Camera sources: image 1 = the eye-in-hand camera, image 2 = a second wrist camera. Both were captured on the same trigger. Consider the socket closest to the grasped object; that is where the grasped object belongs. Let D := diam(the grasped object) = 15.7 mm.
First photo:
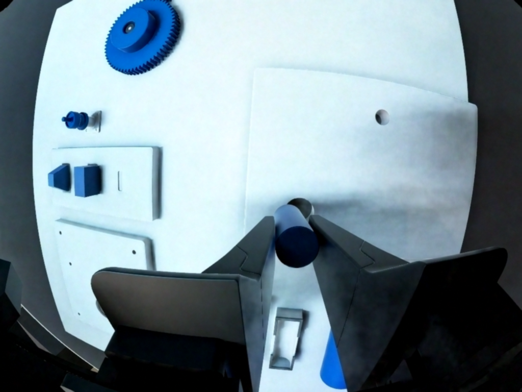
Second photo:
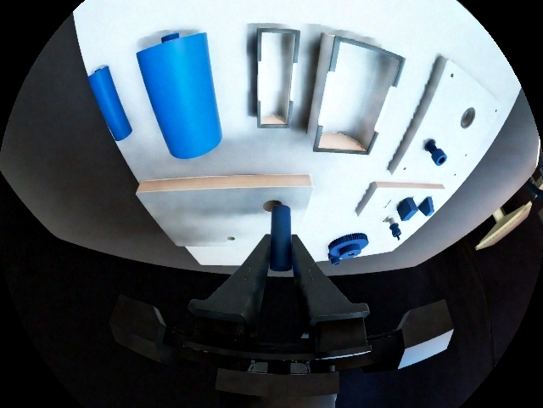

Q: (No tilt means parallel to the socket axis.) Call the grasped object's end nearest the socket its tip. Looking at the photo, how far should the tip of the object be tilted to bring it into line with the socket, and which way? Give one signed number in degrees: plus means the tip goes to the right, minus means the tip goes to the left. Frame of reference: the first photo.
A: 5°
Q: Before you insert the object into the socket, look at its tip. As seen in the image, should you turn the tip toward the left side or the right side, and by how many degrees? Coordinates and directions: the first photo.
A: The right side, 5 degrees
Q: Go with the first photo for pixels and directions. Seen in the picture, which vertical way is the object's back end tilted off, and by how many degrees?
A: Up, 2°
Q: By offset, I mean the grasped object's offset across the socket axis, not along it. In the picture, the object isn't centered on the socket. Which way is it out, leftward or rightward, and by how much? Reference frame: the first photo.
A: Leftward, 6 mm
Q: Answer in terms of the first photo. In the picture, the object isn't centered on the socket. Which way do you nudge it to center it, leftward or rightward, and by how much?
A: Rightward, 6 mm
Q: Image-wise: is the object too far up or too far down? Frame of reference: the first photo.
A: Too far down
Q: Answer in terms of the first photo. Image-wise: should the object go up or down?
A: Up
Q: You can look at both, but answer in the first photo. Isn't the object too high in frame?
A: No
